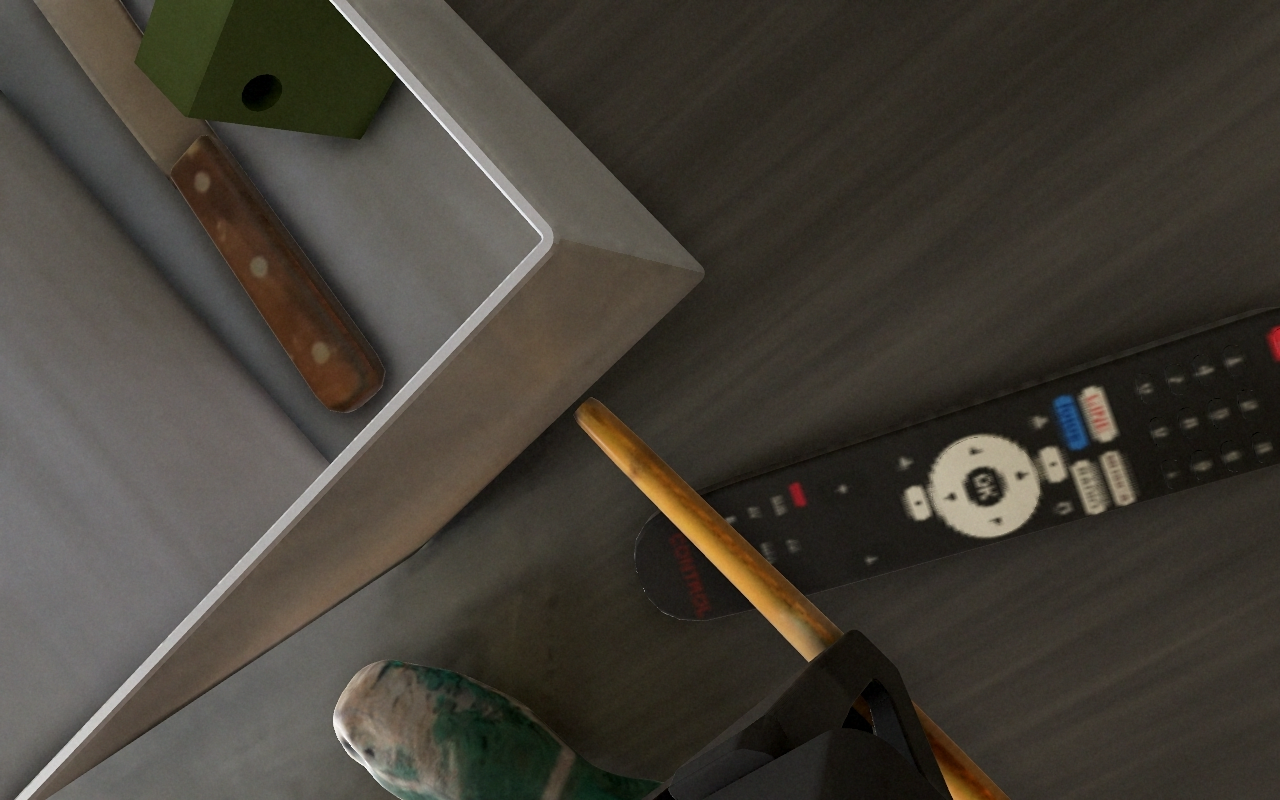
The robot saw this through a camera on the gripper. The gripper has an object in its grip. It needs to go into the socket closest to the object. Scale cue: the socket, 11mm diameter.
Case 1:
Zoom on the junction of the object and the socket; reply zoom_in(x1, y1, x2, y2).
zoom_in(150, 0, 810, 660)
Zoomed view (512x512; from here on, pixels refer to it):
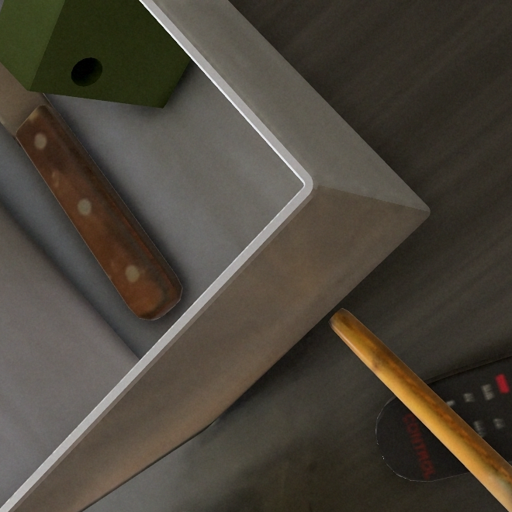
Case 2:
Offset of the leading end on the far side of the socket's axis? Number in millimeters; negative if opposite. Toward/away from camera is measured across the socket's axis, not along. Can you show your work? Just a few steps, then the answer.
Leading end at (335,314), socket at (87,72)
Gap along the axis ≈ 115.7 mm
Pushed straight in, it lands at (99,67)
Its miss has a component of 4.4 px to the far side
Scale that way ≈ 2.36 px/mm
Offset = 4.4 / 2.36 = 1.9 mm
So: 1.9
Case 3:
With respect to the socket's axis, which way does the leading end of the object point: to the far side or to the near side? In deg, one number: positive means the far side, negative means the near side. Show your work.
If it were straight, the object would be seen about 82° from end-on
It's seen about 83° from end-on
Its back end leans 83 - 82 = 1° to the far side, so its leading end points to the near side
So: -1
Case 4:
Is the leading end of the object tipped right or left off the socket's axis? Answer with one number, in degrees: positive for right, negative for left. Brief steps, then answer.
Leading end at (335,314)
50 mm back along its center line: (449,427)
If it were straight, that would be at (446,430)
The difference has a component of 4.3 px right
At about 3.23 px/mm, that's 4.3 / 3.23 = 1.3 mm
Its back end leans asin(1.3 / 50) = 1° that way, so its leading end points left
So: -1
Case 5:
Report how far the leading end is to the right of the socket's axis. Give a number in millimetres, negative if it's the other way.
3.9
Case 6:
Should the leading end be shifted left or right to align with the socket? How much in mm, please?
Left, 3.9 mm
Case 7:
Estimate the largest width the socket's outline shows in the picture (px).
33 px
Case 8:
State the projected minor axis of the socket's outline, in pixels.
26 px
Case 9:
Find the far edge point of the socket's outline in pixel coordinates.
(96,81)
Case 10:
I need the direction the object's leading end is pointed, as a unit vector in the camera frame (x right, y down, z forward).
[-0.71, -0.70, 0.07]
